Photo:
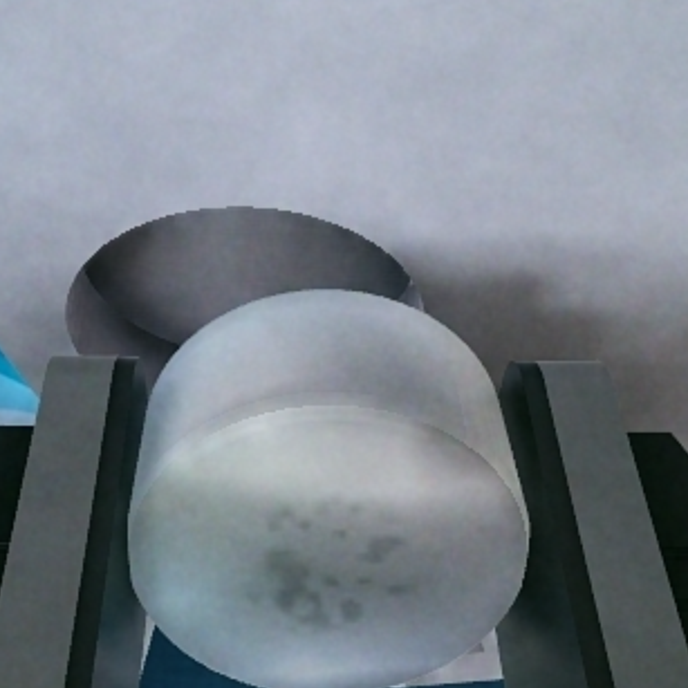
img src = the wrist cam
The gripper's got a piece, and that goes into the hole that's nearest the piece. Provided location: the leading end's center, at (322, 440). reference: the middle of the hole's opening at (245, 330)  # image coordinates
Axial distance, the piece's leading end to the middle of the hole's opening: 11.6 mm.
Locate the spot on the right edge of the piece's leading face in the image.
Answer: (500, 443)

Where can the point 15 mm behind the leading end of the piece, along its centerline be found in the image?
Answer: (327, 568)

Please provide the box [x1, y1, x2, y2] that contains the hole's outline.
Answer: [66, 207, 423, 426]

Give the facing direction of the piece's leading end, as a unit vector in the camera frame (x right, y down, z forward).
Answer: [0.02, -0.55, 0.83]

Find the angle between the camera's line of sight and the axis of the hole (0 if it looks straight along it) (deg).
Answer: 52.7 degrees

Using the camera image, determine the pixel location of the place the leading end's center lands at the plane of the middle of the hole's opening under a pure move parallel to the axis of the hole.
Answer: (320, 331)

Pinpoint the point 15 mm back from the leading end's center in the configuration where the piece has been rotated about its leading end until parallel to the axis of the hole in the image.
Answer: (324, 608)

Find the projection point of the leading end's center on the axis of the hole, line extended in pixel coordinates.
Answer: (241, 440)

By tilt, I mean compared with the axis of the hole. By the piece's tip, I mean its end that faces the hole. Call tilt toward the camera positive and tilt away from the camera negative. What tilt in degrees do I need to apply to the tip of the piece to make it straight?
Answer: +19.8°

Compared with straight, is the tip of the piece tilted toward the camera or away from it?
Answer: The tip is tilted 19.8° away from the camera.
